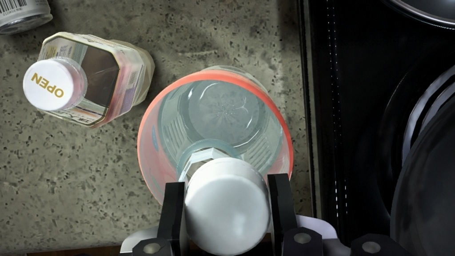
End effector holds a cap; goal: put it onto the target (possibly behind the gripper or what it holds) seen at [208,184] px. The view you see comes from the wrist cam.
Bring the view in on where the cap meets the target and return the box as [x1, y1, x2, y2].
[130, 66, 320, 256]
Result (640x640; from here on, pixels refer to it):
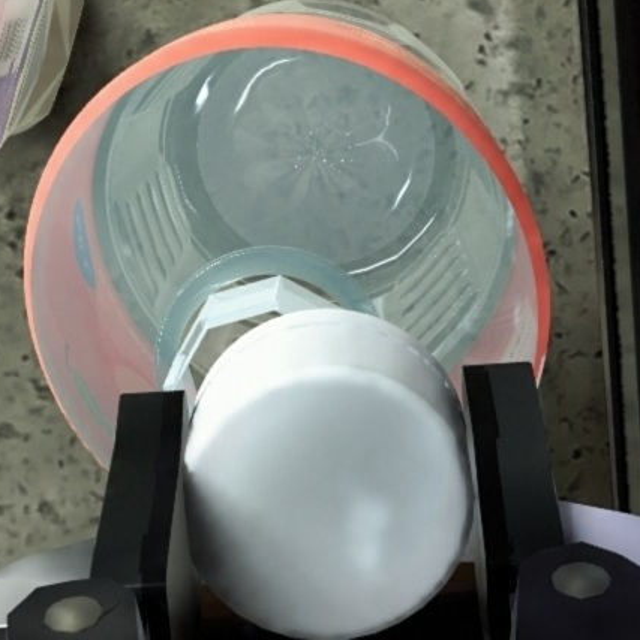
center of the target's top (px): [264, 398]
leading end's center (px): [327, 440]
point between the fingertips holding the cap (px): [331, 449]
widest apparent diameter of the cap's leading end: 276 px
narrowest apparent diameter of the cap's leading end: 259 px
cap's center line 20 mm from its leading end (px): [322, 507]
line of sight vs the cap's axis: 20°
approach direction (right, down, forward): [0.01, -0.14, 0.99]
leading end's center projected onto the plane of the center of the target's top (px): [329, 386]
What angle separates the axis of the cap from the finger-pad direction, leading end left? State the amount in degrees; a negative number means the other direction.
-1
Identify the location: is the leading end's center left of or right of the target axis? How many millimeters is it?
right, 8 mm
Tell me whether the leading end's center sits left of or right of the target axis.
right
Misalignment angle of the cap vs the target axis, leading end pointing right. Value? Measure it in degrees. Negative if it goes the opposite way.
1
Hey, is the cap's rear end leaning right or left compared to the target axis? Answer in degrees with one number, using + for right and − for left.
-1
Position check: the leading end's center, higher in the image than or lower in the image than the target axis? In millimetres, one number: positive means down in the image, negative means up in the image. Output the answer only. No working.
-2
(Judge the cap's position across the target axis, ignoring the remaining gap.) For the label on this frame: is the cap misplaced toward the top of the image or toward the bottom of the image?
Top
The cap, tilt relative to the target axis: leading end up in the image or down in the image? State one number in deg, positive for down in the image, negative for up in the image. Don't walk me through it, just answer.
-4
